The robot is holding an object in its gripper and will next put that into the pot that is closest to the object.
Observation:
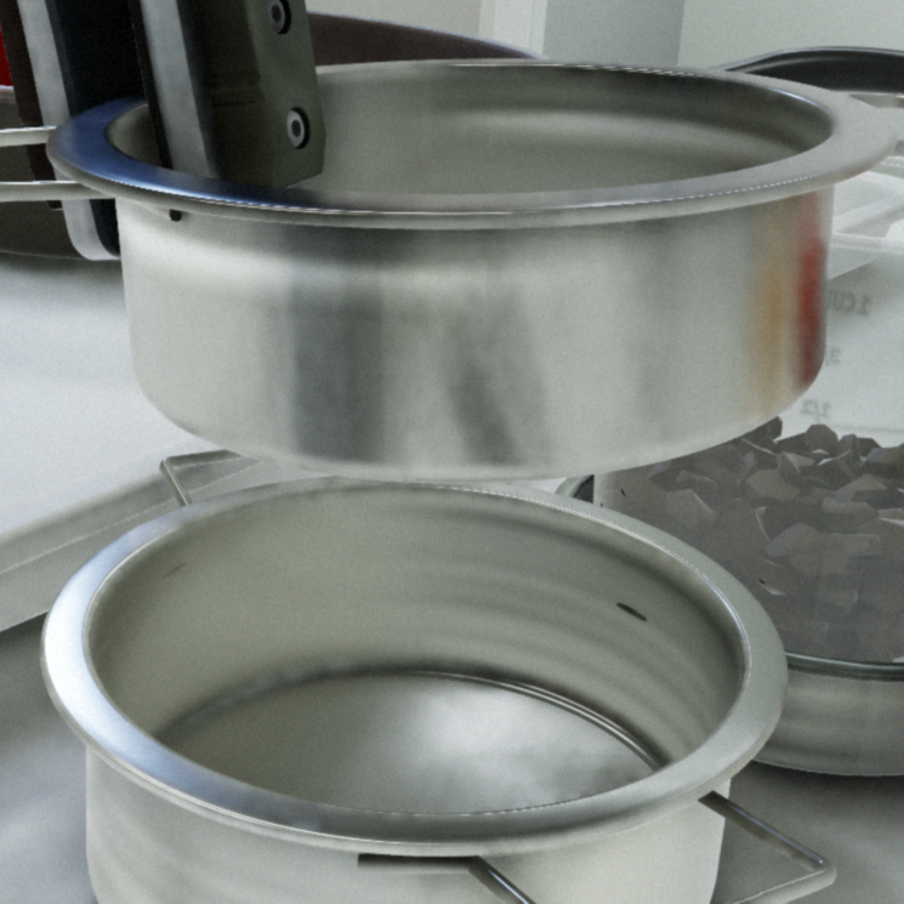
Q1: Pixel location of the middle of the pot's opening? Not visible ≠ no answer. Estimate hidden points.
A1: (425, 614)
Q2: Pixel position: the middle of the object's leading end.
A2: (483, 351)
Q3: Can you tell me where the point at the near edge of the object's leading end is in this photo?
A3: (478, 491)
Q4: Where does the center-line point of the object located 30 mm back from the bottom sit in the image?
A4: (478, 115)
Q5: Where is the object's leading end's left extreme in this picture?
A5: (147, 356)
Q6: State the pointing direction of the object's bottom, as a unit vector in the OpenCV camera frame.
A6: [0.00, 0.95, 0.31]
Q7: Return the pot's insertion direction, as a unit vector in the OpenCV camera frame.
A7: [-0.09, 0.95, 0.28]
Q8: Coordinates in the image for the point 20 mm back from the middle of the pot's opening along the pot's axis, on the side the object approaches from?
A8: (435, 478)
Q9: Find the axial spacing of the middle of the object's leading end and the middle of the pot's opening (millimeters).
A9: 39 mm
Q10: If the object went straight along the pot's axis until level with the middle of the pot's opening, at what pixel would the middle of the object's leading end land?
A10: (460, 626)
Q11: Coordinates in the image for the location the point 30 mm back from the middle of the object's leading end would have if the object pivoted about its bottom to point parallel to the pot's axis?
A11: (502, 115)
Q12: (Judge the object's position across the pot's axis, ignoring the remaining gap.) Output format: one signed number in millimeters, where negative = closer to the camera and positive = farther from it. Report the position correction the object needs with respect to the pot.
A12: 3
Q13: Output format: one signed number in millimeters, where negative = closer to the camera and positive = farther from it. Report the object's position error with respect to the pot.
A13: -3
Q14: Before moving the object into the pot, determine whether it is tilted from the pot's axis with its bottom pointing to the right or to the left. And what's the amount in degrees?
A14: Right, 6°
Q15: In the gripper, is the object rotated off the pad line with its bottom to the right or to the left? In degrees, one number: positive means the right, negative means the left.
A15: -9
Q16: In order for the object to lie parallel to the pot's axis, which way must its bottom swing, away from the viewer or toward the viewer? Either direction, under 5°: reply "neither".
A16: neither
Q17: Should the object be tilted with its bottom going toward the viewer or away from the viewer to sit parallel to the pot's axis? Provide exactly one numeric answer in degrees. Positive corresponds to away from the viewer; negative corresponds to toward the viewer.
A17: -1
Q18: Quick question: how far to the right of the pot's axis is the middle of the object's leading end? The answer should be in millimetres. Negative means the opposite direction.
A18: +5
